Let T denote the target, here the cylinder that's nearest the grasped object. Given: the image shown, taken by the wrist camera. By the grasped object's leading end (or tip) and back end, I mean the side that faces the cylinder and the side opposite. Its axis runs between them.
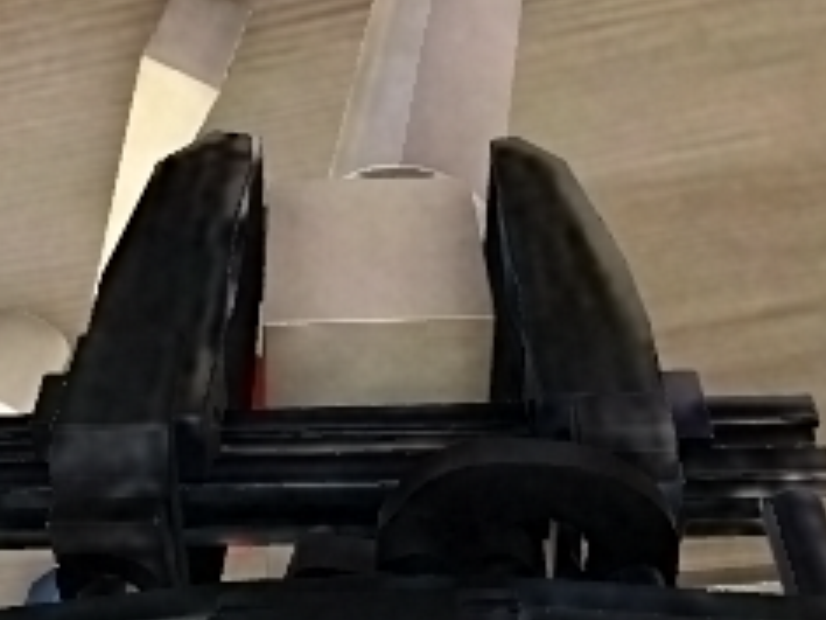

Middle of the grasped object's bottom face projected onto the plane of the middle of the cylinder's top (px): [389, 229]

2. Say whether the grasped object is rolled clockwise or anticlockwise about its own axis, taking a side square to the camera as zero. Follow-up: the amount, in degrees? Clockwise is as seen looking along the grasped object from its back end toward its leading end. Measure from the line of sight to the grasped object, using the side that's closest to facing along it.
Clockwise, 4°

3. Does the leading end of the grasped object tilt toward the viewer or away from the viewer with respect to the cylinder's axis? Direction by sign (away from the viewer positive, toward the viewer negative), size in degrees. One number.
+13

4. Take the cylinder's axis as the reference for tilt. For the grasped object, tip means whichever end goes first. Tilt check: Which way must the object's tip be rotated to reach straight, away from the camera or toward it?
The tip must be rotated 13° toward the camera.
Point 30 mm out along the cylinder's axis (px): [375, 389]
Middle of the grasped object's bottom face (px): [364, 347]

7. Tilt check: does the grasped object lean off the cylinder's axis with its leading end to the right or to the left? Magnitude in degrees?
Left, 11°

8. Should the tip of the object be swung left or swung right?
It should be swung right.

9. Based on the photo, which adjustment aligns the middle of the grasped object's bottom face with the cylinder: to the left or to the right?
Right

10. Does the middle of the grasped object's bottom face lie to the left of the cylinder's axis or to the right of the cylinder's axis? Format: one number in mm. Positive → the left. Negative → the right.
+3
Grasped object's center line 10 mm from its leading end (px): [367, 397]
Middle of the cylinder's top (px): [406, 231]
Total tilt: 17°
